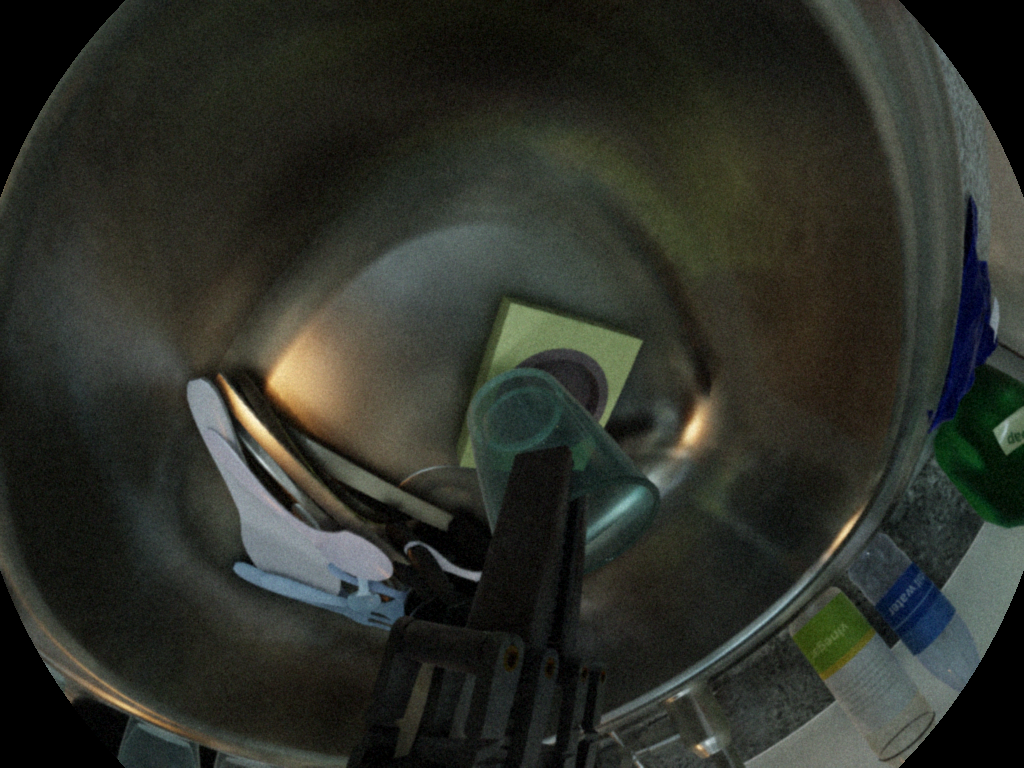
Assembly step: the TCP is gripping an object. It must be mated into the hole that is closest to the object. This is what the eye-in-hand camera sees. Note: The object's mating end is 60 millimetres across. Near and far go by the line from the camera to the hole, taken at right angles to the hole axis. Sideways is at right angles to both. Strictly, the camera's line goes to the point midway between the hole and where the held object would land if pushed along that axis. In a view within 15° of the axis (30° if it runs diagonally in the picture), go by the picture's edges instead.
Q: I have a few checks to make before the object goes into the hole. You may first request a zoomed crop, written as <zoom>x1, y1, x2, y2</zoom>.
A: <zoom>310, 280, 650, 620</zoom>
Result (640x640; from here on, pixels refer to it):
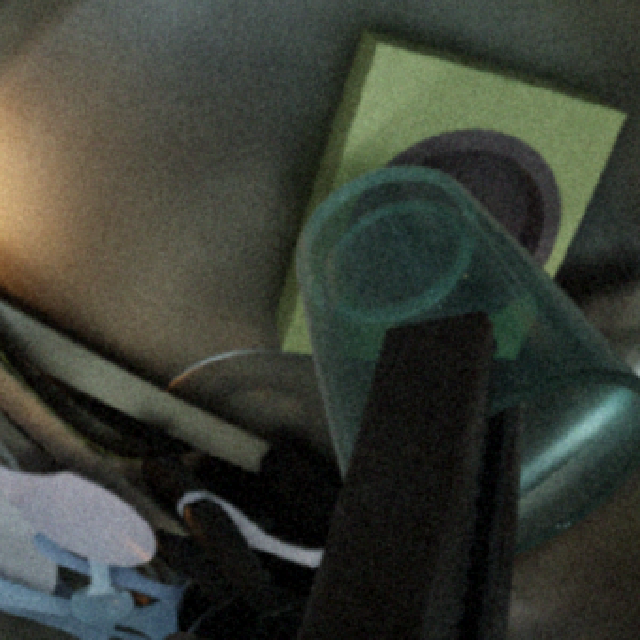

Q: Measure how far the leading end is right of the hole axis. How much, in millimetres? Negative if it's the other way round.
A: -20.0

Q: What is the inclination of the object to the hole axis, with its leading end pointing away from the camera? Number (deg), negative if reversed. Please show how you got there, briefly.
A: Leading end at (387, 244)
50 mm back along its center line: (449, 360)
If it were straight, that would be at (439, 345)
The difference has a component of 19.1 px away from the camera
At about 2.85 px/mm, that's 19.1 / 2.85 = 6.7 mm
Its back end leans asin(6.7 / 50) = 8° that way, so its leading end points towards the camera
Answer: -8

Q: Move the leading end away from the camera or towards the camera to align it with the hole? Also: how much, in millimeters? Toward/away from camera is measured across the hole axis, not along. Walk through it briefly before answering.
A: Leading end at (387, 244), hole at (458, 237)
Gap along the axis ≈ 5.9 mm
Pushed straight in, it lands at (382, 235)
Its miss has a component of 40.6 px towards the camera
Scale that way ≈ 2.58 px/mm
Offset = 40.6 / 2.58 = 15.7 mm
Answer: 15.7 mm away
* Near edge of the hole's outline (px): (417, 164)
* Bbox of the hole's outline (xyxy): [365, 148, 544, 315]
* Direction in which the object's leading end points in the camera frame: [-0.30, -0.54, 0.79]
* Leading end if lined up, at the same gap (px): (464, 246)
